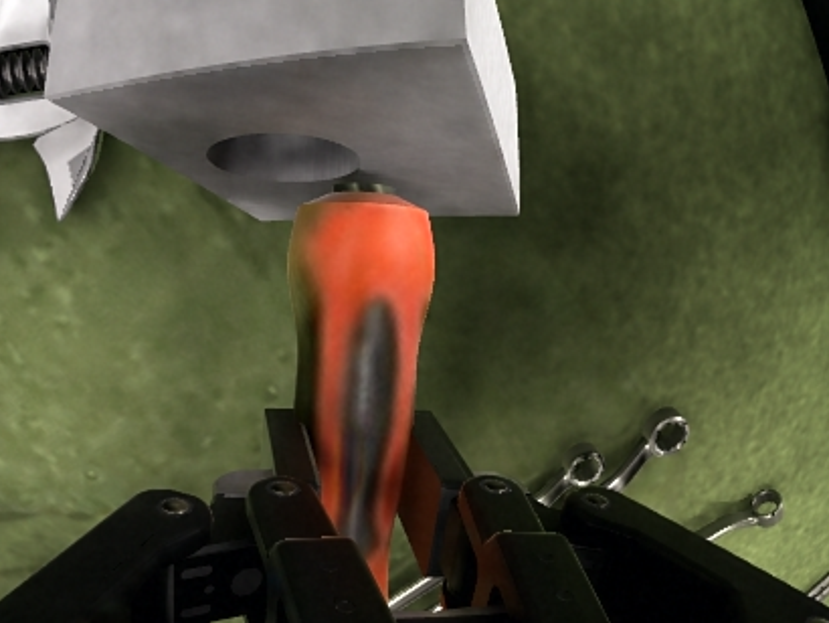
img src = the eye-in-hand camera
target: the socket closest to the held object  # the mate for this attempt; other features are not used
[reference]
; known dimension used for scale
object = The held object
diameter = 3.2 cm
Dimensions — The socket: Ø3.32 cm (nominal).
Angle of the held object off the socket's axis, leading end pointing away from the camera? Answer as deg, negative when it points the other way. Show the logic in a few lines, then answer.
If it were straight, the held object would be seen about 74° from end-on
It's seen about 82° from end-on
Its tail end leans 82 - 74 = 8° away from the camera, so its leading end points towards the camera
Answer: -8

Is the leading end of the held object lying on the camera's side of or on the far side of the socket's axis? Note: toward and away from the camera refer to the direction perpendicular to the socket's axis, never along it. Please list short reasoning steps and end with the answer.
Leading end at [363, 187], socket at [283, 159]
Gap along the axis ≈ 4.4 mm
Pushed straight in, it lands at [363, 168]
Its miss has a component of 5.1 px away from the camera
Scale that way ≈ 1.41 px/mm
Offset = 5.1 / 1.41 = 3.6 mm
Answer: Far side

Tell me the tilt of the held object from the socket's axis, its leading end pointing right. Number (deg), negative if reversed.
0
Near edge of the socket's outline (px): [279, 133]
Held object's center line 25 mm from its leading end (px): [359, 301]
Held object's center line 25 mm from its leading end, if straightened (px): [359, 300]
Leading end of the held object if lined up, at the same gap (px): [282, 179]
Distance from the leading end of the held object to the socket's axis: 17.8 mm
